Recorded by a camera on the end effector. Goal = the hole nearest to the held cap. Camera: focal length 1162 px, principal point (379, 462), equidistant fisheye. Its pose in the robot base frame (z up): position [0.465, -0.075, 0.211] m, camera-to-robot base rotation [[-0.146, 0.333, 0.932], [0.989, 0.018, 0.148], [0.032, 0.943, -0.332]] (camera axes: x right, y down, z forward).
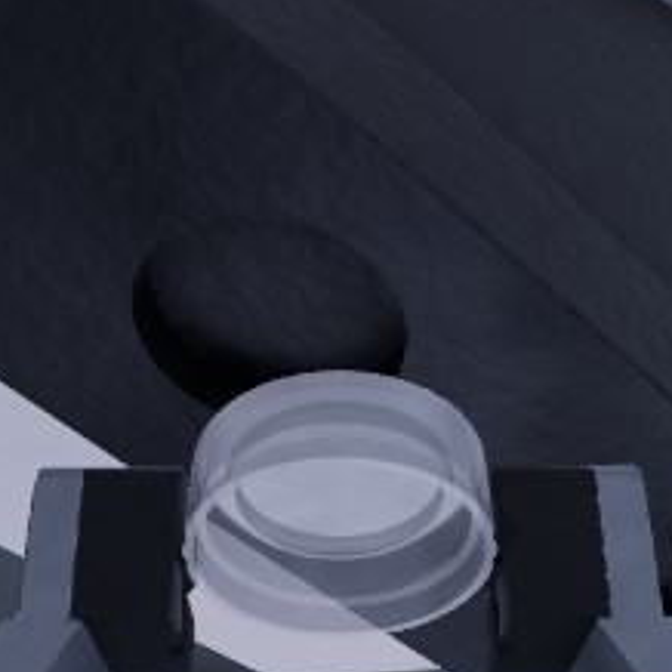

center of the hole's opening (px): (266, 327)
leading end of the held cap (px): (339, 467)
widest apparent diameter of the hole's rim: 281 px
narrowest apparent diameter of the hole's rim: 208 px
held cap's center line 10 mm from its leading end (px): (339, 543)
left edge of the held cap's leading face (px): (195, 447)
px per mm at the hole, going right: 8.6
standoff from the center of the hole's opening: 15.7 mm
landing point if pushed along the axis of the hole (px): (362, 370)
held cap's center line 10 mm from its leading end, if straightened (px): (322, 538)

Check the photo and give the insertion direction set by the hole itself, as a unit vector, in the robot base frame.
[0.37, 0.23, -0.90]

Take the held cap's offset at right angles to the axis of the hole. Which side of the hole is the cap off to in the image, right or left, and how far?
Right, 12.1 mm

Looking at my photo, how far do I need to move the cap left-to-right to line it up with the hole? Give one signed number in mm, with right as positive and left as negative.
-12.1 mm

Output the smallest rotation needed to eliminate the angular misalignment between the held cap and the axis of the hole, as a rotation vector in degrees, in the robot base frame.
[10, -3, 3]

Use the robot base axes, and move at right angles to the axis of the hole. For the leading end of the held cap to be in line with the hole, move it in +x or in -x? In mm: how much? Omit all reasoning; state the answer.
2.5 mm -x

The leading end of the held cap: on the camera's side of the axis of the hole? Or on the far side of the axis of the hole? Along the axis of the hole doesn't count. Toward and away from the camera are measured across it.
far side

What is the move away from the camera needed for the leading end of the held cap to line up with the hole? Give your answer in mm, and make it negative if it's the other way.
-2.3

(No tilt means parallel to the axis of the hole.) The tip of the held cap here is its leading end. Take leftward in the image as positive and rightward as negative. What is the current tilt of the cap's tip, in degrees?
10°

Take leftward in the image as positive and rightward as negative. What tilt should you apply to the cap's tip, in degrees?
-10°

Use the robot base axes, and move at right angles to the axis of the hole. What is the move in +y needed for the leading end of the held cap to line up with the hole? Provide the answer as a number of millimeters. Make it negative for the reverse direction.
-11.4
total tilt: 11 deg
